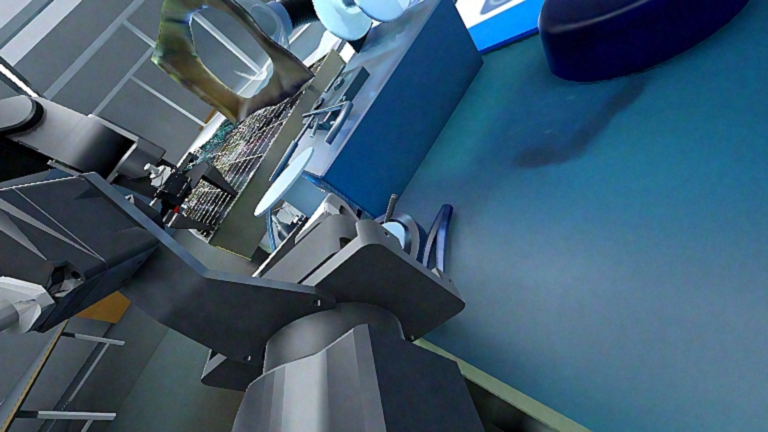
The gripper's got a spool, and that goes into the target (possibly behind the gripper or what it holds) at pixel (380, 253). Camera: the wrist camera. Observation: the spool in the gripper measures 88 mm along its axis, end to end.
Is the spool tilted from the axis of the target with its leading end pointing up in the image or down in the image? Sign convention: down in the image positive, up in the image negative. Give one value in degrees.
5

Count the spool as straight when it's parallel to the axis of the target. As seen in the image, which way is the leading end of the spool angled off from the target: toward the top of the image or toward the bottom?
bottom

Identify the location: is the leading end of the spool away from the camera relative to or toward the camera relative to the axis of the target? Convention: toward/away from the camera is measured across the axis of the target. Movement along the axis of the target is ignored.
Toward

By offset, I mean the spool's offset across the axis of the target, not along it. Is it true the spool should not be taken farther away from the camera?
No

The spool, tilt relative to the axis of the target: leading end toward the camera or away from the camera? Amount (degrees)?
Toward, 9°

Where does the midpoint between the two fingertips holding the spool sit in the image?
[326, 208]

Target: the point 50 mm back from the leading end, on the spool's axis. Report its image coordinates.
[329, 214]

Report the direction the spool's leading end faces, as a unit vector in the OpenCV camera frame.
[0.67, 0.58, 0.46]

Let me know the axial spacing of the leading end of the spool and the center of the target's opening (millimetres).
7.6 mm

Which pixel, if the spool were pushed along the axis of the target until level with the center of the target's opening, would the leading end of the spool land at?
[384, 255]

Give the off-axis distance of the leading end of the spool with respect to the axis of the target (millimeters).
5.8 mm
